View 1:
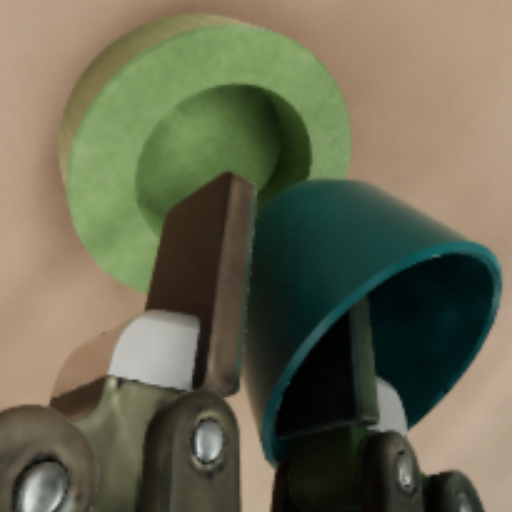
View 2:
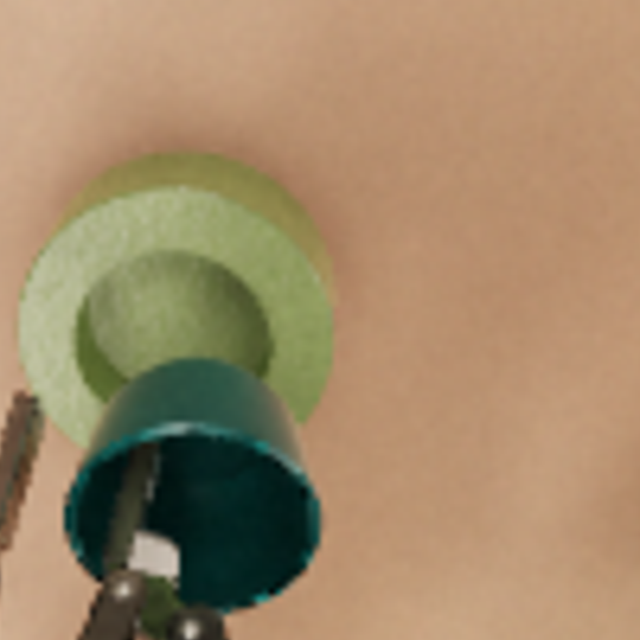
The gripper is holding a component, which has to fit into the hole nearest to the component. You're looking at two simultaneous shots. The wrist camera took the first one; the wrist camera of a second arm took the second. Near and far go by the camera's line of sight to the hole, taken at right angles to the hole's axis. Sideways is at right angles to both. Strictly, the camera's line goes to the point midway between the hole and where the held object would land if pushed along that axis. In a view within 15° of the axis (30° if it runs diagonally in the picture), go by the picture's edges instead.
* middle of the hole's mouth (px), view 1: (231,173)

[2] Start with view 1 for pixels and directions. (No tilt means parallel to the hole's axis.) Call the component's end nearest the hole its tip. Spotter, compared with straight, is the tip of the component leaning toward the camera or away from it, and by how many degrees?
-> Toward the camera, 7°

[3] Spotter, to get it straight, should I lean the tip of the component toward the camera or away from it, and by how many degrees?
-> Away from the camera, 7°
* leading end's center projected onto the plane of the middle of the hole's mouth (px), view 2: (209,365)
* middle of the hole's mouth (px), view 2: (171,347)
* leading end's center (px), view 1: (301,244)
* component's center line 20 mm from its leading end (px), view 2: (195,467)
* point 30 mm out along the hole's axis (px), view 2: (158,396)
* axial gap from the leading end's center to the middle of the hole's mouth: 34.1 mm
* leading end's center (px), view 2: (197,422)
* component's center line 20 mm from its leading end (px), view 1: (338,291)
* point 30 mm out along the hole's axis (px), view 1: (270,213)
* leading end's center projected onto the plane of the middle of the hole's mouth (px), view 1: (254,195)

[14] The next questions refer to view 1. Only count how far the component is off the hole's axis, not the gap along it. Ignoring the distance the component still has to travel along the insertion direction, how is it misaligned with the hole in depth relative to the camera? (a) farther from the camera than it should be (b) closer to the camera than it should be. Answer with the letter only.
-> a

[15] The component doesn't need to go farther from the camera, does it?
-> No, it doesn't.

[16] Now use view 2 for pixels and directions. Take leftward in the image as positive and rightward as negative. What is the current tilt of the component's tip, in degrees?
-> 5°

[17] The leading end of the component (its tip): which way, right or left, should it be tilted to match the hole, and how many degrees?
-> Right, 5°
